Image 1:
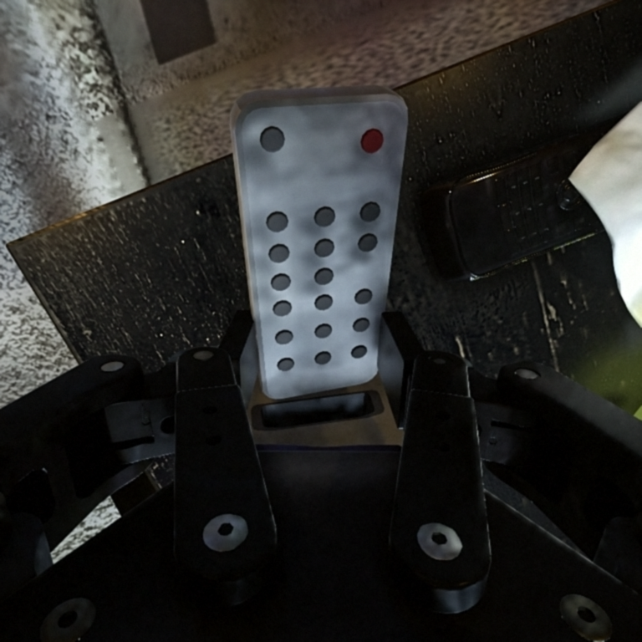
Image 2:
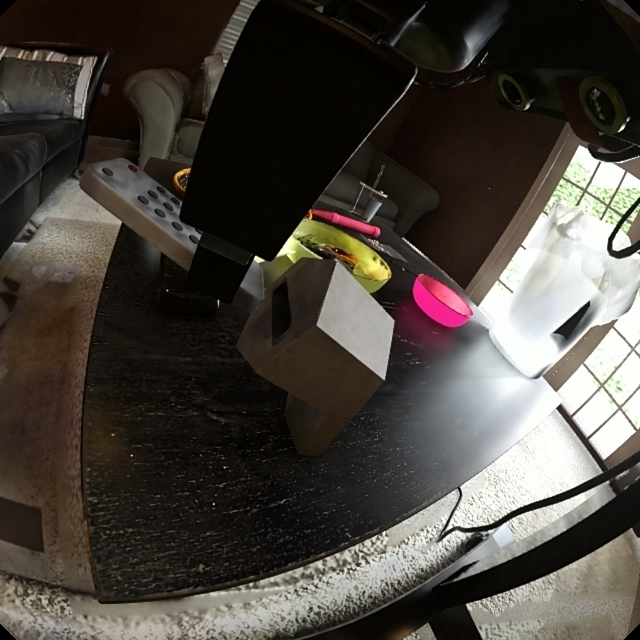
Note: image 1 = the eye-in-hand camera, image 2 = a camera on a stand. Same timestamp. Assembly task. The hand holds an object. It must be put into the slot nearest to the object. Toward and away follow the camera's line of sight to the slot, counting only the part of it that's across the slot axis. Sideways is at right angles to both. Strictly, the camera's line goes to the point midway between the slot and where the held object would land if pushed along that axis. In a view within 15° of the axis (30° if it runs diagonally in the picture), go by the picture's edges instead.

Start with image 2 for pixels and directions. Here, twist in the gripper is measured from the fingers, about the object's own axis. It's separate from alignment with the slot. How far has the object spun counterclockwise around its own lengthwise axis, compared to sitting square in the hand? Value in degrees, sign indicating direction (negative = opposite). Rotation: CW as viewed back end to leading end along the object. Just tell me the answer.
13.9

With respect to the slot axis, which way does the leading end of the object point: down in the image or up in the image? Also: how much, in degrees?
up, 1.3°

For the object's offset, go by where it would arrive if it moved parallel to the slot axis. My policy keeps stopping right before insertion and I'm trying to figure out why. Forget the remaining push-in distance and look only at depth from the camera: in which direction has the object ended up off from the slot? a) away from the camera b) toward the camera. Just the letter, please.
a

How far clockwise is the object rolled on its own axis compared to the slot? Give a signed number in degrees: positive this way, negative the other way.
-5.0

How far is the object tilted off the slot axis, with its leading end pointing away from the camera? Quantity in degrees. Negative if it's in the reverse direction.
-1.3
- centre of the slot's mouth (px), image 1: (318, 410)
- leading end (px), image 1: (319, 383)
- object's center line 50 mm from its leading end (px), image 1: (319, 270)
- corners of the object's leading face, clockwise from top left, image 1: (266, 383), (363, 366), (371, 383), (270, 402)
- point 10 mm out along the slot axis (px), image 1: (317, 393)
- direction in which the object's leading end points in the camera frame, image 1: [-0.01, 0.79, 0.62]
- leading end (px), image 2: (258, 289)
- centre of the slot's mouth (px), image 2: (280, 306)
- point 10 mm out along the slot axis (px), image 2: (266, 295)
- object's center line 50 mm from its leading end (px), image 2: (179, 228)
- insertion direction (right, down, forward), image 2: [0.65, 0.55, 0.52]
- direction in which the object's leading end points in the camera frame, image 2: [0.68, 0.53, 0.51]
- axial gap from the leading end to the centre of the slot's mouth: 15.0 mm
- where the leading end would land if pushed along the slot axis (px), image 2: (280, 306)
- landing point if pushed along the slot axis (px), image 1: (319, 409)
